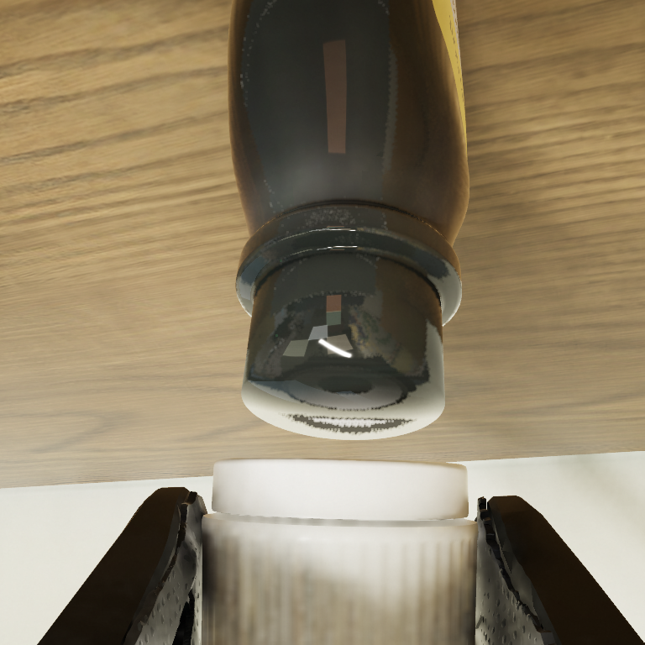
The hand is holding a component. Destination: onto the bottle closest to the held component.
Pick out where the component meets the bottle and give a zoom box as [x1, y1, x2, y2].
[80, 245, 480, 645]
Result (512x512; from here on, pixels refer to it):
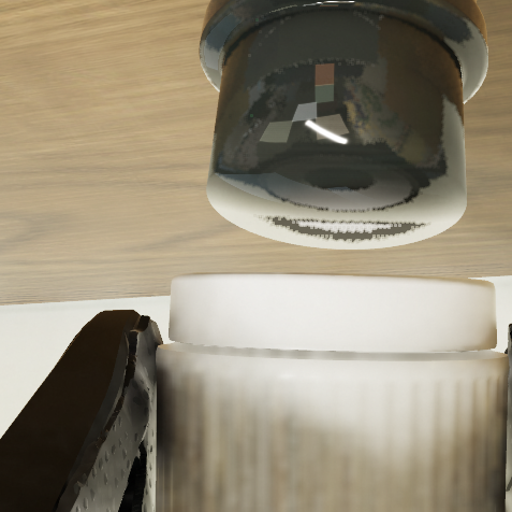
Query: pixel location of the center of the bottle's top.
(335, 203)
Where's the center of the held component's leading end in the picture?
(332, 278)
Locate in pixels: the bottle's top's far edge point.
(333, 249)
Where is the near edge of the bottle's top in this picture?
(338, 141)
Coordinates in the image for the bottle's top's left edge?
(205, 196)
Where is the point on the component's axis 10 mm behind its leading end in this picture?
(330, 394)
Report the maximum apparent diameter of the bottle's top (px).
263
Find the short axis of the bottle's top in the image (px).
106
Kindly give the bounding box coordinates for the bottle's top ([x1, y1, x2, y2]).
[205, 142, 467, 249]
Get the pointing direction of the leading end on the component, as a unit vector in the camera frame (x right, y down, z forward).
[0.02, -0.97, 0.24]
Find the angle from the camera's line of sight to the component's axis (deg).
88
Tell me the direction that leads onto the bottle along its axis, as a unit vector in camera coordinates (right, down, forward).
[0.06, -0.86, 0.51]
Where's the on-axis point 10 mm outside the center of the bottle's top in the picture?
(330, 309)
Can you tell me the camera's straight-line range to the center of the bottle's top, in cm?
7.8 cm
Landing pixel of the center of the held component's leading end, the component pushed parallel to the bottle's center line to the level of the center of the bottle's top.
(336, 211)
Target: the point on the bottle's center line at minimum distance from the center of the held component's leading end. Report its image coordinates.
(332, 271)
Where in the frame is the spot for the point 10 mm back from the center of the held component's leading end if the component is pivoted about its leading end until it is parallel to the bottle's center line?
(327, 392)
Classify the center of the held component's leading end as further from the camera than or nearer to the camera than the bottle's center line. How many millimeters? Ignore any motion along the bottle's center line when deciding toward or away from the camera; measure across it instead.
1.8 mm further
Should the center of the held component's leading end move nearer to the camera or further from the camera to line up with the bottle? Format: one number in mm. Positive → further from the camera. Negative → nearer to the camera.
-1.8
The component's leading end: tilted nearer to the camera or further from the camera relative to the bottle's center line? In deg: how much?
17° nearer
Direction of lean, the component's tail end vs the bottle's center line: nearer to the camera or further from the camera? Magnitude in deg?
17° further
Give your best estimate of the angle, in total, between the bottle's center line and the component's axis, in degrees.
17
